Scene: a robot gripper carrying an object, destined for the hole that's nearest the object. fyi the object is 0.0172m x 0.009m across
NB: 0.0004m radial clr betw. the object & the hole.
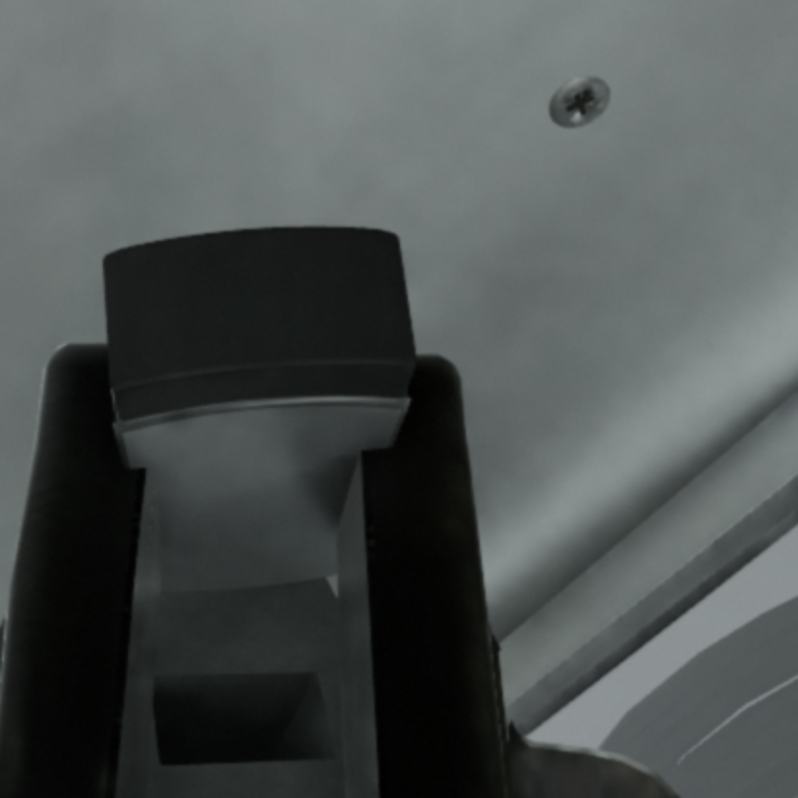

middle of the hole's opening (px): (242, 716)
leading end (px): (244, 539)
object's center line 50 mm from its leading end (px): (256, 335)
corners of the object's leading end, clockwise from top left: (158, 499), (320, 485), (331, 580), (164, 596)
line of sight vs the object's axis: 13°
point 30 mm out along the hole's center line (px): (325, 540)
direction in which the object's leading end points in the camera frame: [-0.04, 0.38, 0.93]
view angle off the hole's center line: 33°
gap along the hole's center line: 22.5 mm
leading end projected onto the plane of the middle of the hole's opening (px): (191, 670)
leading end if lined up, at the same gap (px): (302, 589)
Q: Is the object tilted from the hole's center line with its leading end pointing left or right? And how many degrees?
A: right, 3°
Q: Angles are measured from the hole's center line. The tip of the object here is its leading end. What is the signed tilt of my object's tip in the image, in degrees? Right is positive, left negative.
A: 3°
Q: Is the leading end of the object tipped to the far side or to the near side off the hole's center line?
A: far side
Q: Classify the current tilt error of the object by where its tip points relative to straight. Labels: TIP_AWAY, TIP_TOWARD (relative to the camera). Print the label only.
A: TIP_AWAY
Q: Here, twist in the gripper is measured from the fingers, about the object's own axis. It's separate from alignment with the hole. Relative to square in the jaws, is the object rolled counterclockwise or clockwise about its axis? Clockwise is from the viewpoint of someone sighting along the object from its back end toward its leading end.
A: counterclockwise
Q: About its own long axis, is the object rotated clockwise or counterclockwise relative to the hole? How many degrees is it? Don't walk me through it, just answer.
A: clockwise, 1°
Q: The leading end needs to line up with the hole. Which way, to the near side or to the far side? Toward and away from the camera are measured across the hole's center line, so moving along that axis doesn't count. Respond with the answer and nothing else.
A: near side
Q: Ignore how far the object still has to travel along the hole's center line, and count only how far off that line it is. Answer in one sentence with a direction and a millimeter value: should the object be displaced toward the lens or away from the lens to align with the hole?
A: It should be displaced 2.5 mm toward the lens.
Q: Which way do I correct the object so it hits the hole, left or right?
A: right
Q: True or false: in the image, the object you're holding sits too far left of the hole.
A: True
